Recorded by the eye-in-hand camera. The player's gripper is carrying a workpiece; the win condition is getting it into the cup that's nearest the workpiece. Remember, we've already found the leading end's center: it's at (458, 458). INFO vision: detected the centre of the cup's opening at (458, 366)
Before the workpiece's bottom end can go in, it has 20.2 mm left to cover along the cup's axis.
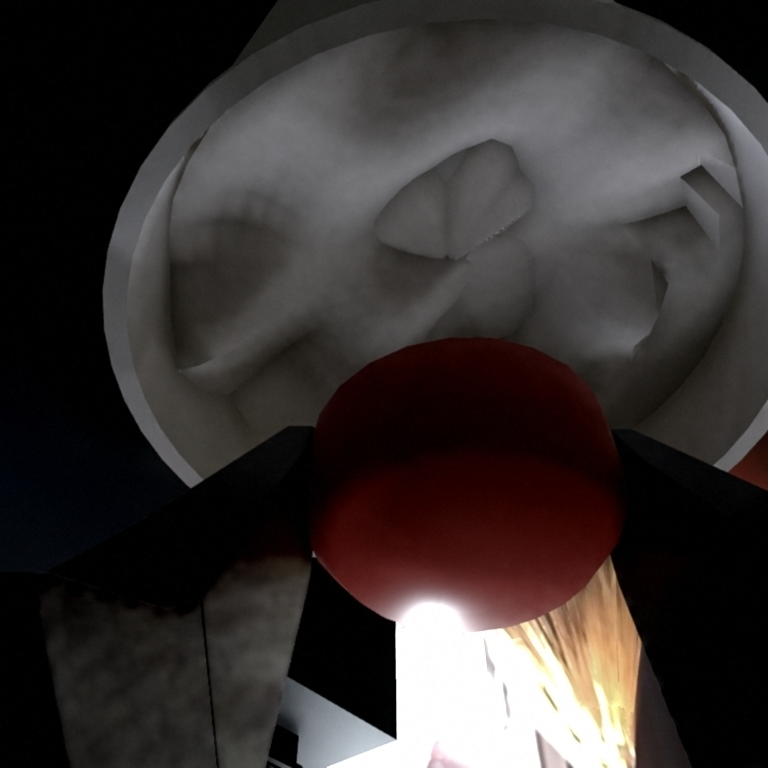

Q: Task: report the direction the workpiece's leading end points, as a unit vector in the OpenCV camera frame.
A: [0.00, -0.62, 0.78]
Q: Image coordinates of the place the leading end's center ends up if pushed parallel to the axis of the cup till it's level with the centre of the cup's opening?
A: (449, 368)
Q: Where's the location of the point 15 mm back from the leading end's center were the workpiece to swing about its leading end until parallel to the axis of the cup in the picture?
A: (467, 542)
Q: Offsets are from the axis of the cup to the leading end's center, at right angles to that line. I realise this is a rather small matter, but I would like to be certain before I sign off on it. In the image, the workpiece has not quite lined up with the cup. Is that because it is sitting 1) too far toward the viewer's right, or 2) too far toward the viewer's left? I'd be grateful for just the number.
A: 2
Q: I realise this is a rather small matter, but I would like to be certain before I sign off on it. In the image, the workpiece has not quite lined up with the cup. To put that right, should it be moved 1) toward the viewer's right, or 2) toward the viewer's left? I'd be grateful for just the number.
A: 1
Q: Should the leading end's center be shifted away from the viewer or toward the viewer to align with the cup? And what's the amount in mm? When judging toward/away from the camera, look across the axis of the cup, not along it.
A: 0 mm
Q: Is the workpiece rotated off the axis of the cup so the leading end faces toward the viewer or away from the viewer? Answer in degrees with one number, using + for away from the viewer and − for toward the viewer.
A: 1.6
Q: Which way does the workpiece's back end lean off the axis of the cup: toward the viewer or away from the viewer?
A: Toward
